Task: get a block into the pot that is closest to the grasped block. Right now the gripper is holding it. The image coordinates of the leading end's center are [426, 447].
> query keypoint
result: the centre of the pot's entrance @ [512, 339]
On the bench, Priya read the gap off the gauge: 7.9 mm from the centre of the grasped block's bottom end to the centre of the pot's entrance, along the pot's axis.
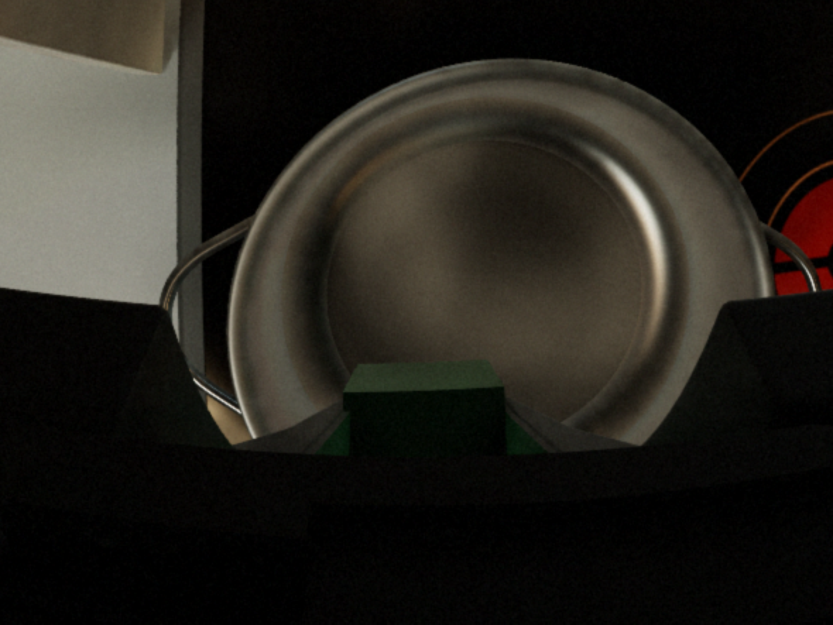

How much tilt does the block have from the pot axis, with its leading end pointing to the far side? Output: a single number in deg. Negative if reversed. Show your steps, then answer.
Leading end at [426, 447]
10 mm back along its center line: [426, 458]
If it were straight, that would be at [427, 464]
The difference has a component of 6.0 px to the near side
At about 4.54 px/mm, that's 6.0 / 4.54 = 1.3 mm
Its back end leans asin(1.3 / 10) = 7° that way, so its leading end points to the far side
Answer: 7
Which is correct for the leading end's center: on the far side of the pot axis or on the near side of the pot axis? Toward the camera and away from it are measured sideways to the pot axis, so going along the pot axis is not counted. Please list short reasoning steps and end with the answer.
Leading end at [426, 447], pot at [512, 339]
Gap along the axis ≈ 7.9 mm
Pushed straight in, it lands at [424, 435]
Its miss has a component of 67.9 px to the far side
Scale that way ≈ 4.29 px/mm
Offset = 67.9 / 4.29 = 15.8 mm
Answer: far side
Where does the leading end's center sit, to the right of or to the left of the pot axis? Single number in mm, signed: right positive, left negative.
-24.0
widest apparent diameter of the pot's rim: 528 px
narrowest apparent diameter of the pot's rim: 495 px
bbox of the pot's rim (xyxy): [240, 72, 763, 572]
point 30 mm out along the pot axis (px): [534, 376]
